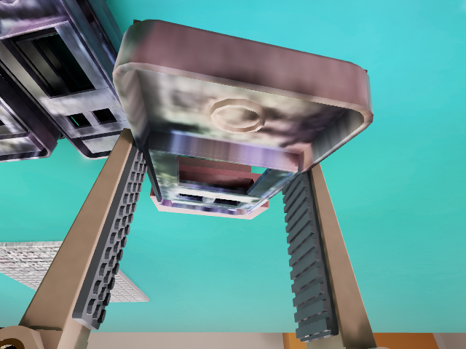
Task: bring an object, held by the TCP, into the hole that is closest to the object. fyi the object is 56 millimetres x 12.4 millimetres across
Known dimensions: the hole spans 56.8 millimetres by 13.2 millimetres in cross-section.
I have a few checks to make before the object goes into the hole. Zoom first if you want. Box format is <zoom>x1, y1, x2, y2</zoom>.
<zoom>70, 50, 340, 320</zoom>
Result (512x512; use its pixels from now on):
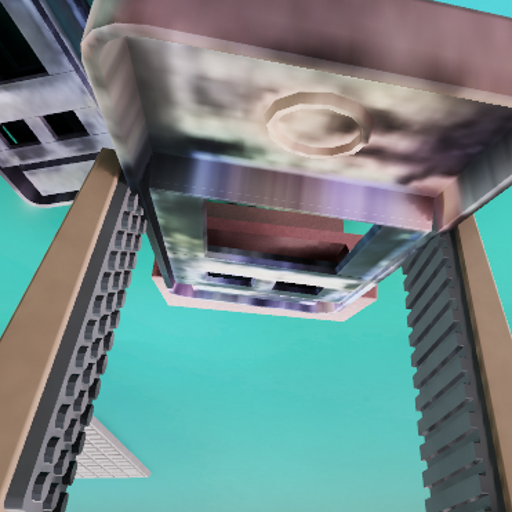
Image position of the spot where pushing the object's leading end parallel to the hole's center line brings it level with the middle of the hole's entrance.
(255, 290)
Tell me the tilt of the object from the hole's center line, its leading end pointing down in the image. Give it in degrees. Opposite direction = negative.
1
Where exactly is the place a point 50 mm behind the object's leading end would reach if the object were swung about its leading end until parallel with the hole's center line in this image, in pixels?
(266, 248)
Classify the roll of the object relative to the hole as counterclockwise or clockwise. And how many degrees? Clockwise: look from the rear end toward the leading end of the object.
clockwise, 1°
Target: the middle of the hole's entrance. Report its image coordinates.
(271, 253)
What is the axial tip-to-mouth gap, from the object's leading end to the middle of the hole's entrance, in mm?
2.4 mm
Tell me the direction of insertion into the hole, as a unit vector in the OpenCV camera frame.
[-0.15, 0.30, 0.94]
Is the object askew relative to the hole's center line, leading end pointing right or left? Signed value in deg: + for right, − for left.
-2
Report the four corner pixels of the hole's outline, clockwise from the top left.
(192, 226), (349, 244), (347, 279), (187, 262)
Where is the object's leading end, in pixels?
(255, 289)
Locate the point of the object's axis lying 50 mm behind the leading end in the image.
(272, 246)
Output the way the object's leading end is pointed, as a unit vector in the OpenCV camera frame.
[-0.18, 0.31, 0.93]
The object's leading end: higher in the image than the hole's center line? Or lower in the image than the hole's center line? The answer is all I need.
lower
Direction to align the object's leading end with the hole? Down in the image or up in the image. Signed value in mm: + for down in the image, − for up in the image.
-13.7
